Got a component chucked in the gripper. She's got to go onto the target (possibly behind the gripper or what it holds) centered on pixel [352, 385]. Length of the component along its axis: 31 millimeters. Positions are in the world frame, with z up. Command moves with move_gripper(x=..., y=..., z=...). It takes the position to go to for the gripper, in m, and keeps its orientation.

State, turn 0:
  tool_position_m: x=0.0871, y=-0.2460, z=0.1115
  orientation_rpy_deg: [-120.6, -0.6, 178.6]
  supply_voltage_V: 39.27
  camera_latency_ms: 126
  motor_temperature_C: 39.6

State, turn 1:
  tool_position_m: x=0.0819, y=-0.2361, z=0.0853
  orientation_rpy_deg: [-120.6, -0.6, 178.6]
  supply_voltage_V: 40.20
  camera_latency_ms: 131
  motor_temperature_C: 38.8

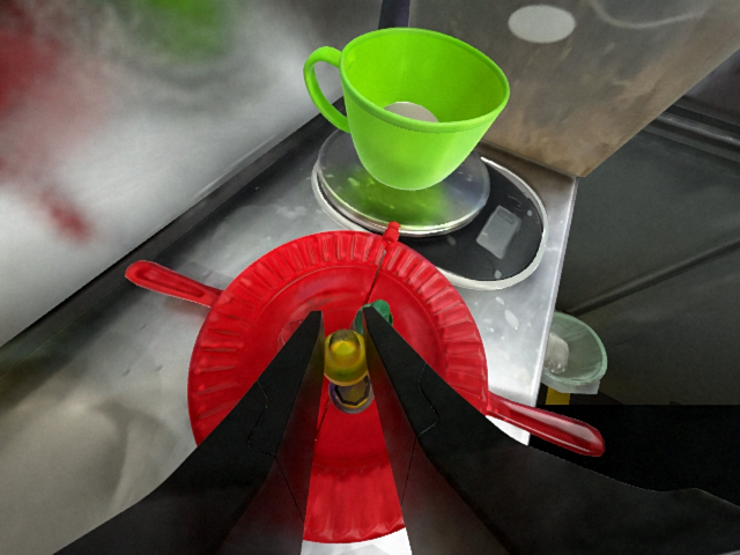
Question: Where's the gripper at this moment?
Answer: x=0.0819, y=-0.2361, z=0.0853
